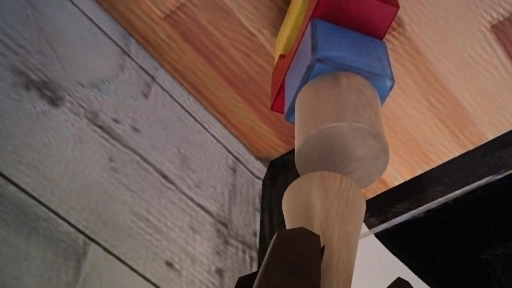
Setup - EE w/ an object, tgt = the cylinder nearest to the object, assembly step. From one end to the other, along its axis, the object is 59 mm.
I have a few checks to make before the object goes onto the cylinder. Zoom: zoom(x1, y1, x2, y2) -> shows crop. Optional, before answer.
zoom(230, 38, 480, 288)
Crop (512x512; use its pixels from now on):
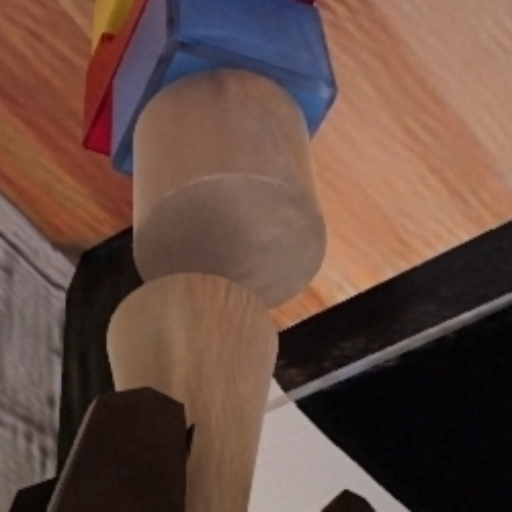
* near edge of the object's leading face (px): (186, 271)
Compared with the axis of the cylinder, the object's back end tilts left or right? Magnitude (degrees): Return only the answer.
left, 1°
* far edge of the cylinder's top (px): (233, 321)
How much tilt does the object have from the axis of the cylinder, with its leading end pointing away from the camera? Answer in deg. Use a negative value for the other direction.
8
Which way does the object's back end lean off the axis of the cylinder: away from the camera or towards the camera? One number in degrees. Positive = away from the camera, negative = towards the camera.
-8
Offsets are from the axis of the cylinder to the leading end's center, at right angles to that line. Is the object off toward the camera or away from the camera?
away from the camera
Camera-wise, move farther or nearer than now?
Nearer
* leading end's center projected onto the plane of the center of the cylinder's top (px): (188, 266)
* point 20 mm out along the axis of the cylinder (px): (237, 345)
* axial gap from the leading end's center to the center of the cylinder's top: 16.1 mm
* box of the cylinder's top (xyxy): [132, 174, 327, 320]
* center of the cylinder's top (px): (229, 251)
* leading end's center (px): (191, 341)
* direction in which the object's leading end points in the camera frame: [0.09, -0.53, 0.85]
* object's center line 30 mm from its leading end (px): (192, 490)
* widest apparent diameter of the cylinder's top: 196 px
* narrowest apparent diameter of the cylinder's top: 145 px
